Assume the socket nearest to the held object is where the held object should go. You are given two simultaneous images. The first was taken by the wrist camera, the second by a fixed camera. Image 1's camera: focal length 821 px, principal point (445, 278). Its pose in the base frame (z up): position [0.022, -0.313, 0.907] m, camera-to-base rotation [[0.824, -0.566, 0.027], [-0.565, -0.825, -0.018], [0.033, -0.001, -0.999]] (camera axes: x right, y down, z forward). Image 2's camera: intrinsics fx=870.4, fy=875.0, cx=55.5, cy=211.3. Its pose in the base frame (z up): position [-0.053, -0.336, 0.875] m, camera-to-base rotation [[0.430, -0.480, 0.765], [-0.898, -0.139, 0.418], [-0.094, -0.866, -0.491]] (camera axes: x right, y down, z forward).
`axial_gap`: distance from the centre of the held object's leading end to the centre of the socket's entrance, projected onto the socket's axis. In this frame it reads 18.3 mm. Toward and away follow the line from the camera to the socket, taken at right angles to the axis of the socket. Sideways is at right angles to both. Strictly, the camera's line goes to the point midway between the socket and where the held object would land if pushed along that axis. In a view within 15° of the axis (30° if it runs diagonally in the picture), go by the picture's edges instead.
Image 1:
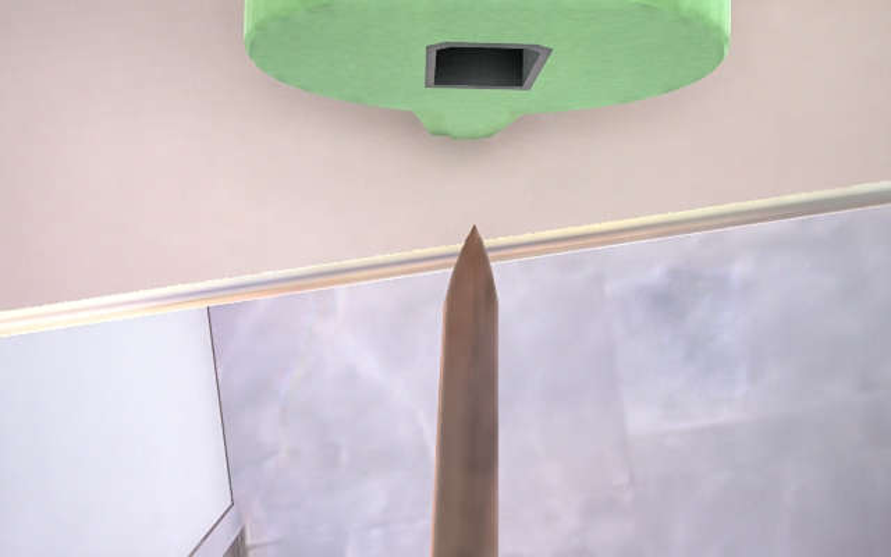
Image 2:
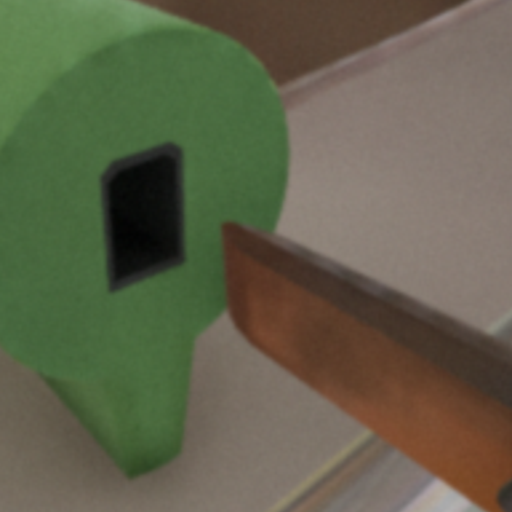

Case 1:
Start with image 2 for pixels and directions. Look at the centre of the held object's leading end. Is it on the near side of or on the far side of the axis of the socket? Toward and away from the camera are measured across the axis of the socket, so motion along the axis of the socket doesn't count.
near side

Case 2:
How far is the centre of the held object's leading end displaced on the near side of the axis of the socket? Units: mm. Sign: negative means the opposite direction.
2.7

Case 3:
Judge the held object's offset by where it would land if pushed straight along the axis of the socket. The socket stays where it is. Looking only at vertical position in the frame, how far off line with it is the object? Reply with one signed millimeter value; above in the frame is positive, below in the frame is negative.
+0.9 mm

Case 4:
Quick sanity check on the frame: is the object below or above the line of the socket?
Above

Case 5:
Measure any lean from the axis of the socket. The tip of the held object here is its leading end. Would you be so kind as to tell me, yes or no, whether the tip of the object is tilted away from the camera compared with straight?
Yes

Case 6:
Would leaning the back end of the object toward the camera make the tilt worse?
Yes
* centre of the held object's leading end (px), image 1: (471, 231)
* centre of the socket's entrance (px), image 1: (483, 68)
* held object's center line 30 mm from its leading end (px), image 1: (463, 515)
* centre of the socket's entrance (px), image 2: (144, 217)
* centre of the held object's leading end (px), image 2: (223, 263)
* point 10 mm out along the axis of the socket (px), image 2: (189, 248)
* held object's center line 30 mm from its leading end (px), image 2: (434, 386)
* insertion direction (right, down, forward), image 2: [-0.48, -0.39, 0.78]
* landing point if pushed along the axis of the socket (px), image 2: (136, 203)
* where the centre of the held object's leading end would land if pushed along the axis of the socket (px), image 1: (474, 62)

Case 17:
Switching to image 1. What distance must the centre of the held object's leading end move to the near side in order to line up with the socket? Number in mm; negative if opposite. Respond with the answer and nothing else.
-2.7
